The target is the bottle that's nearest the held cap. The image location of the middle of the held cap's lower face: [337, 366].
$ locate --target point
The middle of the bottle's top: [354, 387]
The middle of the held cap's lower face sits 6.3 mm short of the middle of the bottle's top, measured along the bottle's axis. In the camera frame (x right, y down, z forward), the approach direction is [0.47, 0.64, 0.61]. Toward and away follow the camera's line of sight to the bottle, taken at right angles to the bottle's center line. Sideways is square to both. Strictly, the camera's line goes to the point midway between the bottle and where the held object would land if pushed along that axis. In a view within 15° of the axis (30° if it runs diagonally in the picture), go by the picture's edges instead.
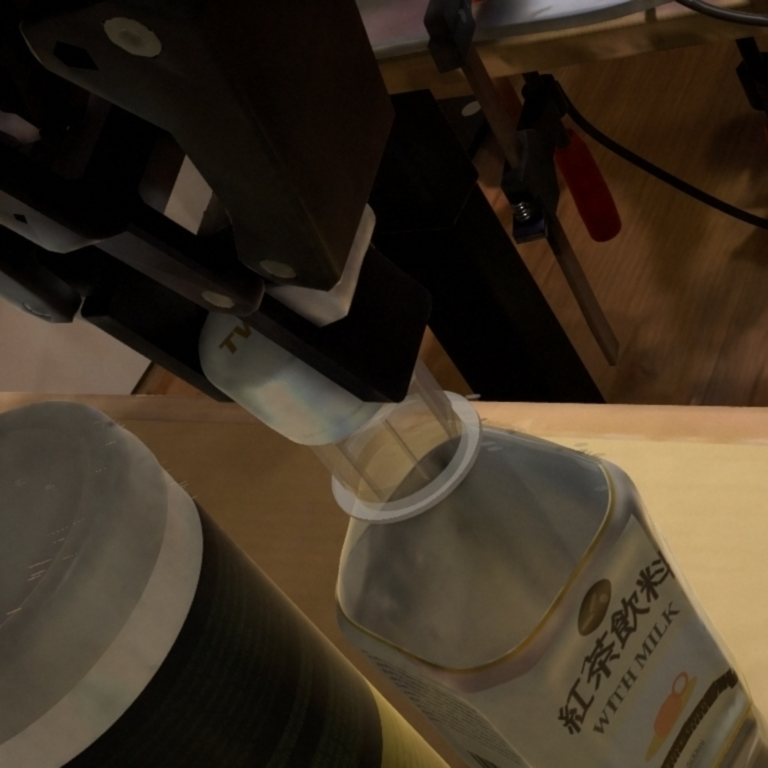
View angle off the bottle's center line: 53.2 deg
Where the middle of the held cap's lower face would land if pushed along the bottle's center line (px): [354, 388]

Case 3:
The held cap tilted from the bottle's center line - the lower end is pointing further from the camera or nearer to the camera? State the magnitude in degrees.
Further, 7.9 deg

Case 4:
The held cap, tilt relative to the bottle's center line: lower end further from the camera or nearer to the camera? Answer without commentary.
Further

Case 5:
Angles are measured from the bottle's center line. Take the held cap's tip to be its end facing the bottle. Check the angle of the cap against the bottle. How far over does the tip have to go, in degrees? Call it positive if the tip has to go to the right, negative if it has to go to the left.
-12.5°

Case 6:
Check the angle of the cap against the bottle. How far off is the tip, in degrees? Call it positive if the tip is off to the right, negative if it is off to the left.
+12.5°
